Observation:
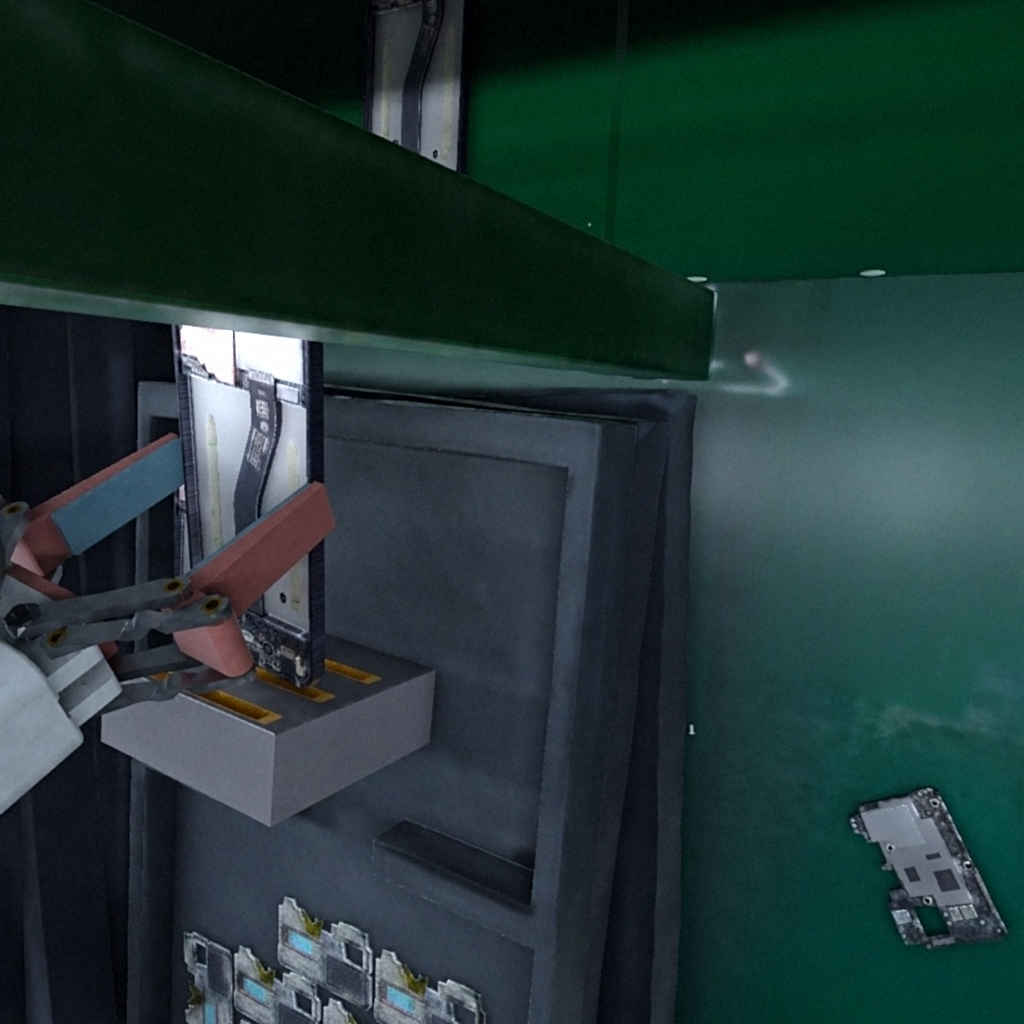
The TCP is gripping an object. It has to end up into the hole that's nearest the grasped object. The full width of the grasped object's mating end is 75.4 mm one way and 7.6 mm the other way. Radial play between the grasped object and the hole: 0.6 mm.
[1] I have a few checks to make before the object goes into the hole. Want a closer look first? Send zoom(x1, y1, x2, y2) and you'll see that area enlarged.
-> zoom(10, 190, 570, 750)
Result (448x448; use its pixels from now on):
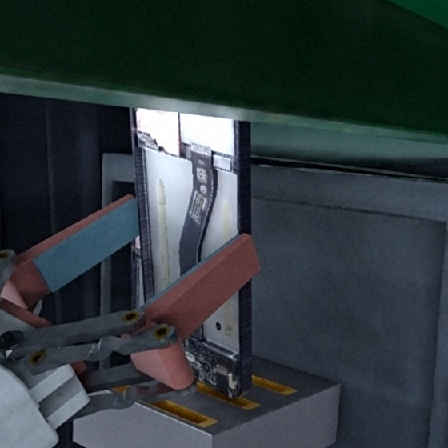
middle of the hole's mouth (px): (197, 386)
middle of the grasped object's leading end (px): (197, 376)
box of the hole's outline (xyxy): [145, 367, 253, 407]
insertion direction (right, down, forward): [-0.10, 0.98, 0.16]
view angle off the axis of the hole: 69°
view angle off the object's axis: 58°
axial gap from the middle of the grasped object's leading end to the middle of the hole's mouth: 5.6 mm
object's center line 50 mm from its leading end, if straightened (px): (202, 288)
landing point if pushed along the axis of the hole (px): (197, 386)
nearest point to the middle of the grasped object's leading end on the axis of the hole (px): (197, 376)
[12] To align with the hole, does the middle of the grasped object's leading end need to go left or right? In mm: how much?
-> 0.0 mm
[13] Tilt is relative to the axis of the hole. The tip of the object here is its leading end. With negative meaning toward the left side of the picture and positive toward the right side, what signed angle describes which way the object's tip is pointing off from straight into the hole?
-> +4°
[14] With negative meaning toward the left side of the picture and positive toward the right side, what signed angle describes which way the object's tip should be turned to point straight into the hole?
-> -4°
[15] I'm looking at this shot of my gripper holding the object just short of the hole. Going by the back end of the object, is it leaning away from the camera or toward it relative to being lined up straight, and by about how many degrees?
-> Toward the camera, 12°
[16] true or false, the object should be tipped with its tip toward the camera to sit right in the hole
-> true
